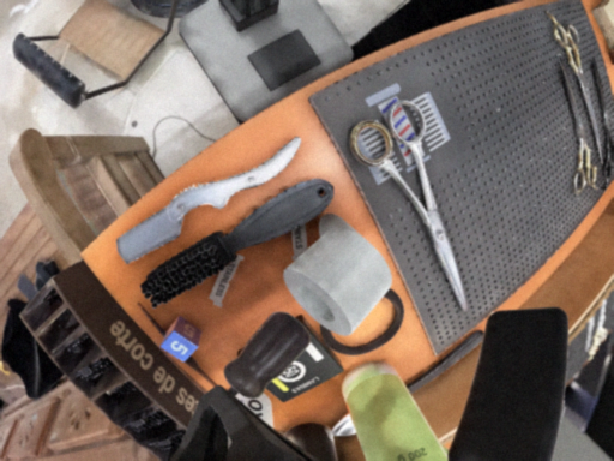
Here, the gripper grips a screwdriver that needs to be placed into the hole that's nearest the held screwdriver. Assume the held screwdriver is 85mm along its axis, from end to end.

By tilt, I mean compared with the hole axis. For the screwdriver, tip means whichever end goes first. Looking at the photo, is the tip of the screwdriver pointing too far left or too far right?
It's pointing too far left.

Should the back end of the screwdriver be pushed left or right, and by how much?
Left, 4°

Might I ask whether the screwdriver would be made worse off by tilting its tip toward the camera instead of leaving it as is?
Yes
